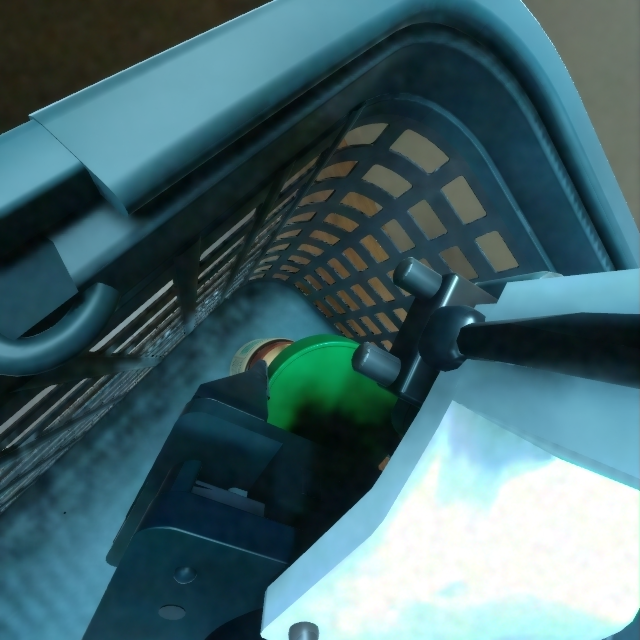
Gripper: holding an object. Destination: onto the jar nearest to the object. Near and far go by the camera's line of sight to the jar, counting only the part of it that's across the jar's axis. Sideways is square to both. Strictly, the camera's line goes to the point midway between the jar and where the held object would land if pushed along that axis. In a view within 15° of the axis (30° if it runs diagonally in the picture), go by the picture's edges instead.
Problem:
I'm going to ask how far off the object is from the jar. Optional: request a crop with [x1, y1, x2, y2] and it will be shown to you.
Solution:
[180, 290, 430, 540]
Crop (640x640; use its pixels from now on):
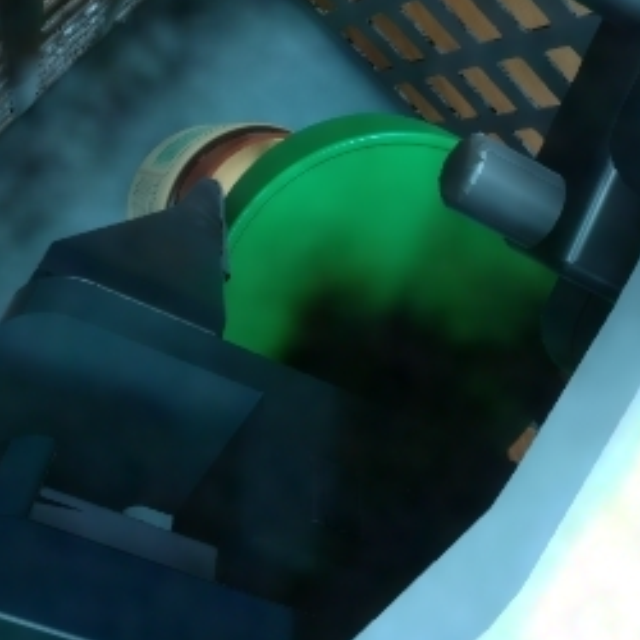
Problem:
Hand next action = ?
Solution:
Tilt the object's rear end 14° toward the top of the picture and 12° away from the viewer, pivoting on its leading end. Shift the object 5.2 mm toward the top of the picture and 14.9 mm away from the viewer. Then slide it straight on.
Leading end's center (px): [369, 279]
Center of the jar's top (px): [281, 227]
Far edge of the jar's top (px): [361, 254]
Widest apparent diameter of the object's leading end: 340 px
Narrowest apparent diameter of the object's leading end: 315 px
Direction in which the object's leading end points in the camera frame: [-0.20, -0.07, 0.98]
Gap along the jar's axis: 86.1 mm
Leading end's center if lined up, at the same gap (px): [436, 273]
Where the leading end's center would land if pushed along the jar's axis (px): [232, 230]
